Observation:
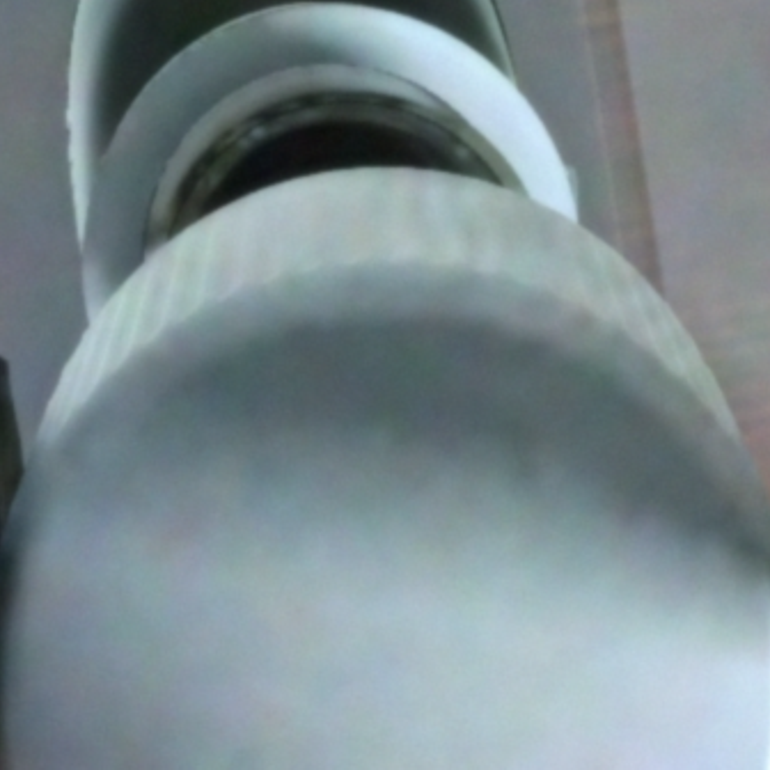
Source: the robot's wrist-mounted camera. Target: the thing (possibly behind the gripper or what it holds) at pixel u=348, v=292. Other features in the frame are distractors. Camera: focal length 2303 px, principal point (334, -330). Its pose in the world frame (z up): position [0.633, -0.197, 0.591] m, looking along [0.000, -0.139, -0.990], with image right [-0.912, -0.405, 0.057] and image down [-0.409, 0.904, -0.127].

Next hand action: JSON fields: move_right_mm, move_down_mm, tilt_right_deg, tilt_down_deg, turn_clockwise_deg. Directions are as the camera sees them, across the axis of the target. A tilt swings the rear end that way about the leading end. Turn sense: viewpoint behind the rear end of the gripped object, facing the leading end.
{"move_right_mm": 0.0, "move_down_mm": -5.9, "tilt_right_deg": 4, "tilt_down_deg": -7, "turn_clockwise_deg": 0}
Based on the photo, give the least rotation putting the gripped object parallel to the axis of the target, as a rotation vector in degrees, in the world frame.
[8, 0, 0]
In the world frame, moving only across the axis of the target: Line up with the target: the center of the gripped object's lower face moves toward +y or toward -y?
-y
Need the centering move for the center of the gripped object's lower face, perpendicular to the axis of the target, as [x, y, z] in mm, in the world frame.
[2.4, -5.4, 0.0]
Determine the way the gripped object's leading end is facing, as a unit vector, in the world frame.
[-0.01, -0.14, -0.99]
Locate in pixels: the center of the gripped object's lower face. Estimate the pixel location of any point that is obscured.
(386, 522)
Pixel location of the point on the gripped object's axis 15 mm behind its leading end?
(393, 676)
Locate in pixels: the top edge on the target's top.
(348, 80)
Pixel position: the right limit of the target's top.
(556, 290)
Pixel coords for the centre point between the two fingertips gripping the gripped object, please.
(402, 505)
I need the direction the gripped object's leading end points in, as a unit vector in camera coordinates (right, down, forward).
[0.01, 0.01, 1.00]
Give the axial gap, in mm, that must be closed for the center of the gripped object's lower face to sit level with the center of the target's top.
Hard to tell from nearly end-on: about 17 to 30 mm. A look from the side would help.
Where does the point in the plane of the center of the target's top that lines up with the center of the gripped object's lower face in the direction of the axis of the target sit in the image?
(348, 406)
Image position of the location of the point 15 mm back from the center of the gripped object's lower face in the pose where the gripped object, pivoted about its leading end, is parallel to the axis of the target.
(420, 623)
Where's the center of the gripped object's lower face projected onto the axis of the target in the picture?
(386, 377)
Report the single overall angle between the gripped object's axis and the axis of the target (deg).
7.9 degrees
